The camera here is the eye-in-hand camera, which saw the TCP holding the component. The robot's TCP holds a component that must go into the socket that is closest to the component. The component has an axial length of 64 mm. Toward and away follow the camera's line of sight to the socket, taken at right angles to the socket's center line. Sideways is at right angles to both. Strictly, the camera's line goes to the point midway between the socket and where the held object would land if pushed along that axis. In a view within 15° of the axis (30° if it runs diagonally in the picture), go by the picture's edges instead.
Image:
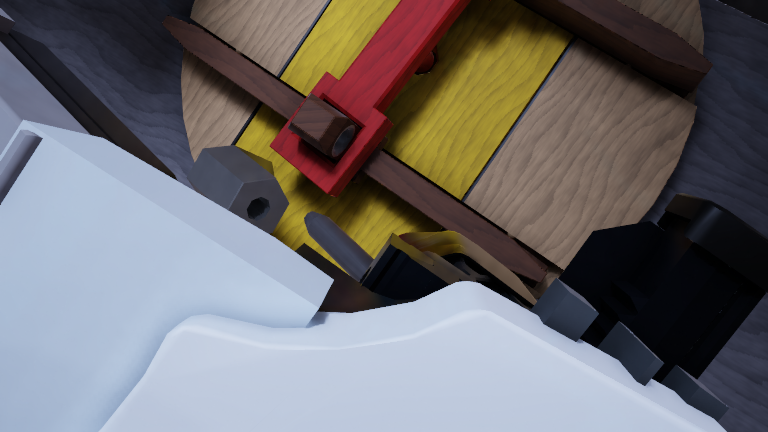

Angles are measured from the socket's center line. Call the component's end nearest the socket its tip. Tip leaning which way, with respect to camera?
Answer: Toward the camera.
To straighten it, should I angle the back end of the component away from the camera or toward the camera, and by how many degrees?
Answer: Toward the camera, 6.7 degrees
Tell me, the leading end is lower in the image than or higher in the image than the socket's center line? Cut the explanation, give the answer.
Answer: higher
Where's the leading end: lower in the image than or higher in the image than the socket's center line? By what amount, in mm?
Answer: higher, 8 mm
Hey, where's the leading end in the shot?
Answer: (309, 216)
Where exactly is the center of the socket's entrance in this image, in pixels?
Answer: (258, 208)
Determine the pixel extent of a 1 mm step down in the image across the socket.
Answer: 3.2
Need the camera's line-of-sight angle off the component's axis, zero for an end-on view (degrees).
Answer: 47.9°
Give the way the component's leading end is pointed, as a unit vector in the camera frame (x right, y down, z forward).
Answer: [-0.60, -0.52, 0.61]
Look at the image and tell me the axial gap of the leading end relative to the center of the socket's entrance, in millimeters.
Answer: 25 mm
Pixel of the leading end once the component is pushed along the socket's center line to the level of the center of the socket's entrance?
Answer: (268, 184)
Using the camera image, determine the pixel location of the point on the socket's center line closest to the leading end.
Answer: (298, 243)
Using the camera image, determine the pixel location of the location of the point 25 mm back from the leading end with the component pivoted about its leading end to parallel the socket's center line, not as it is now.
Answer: (358, 256)
